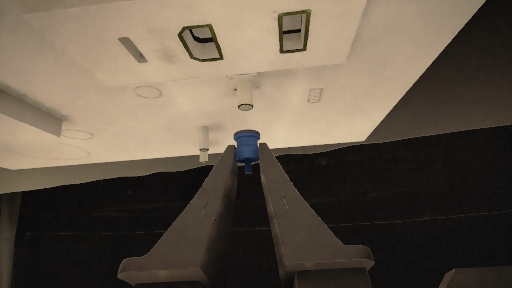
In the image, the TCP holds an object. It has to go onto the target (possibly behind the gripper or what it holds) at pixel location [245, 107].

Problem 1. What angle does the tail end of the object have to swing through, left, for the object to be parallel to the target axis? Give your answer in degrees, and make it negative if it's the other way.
-0.3
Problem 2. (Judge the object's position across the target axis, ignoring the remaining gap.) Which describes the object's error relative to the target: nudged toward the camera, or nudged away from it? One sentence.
It's nudged away from the camera.
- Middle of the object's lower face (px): [246, 133]
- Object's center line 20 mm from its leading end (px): [248, 168]
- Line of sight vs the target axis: 65.1°
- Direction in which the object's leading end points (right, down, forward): [-0.05, -0.95, 0.31]
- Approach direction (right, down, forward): [-0.05, -0.95, 0.30]
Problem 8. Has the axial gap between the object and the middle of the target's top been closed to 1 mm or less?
No
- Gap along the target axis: 12.2 mm
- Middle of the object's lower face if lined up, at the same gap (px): [246, 128]
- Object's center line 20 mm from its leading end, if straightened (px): [248, 168]
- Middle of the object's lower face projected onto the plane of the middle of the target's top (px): [245, 113]
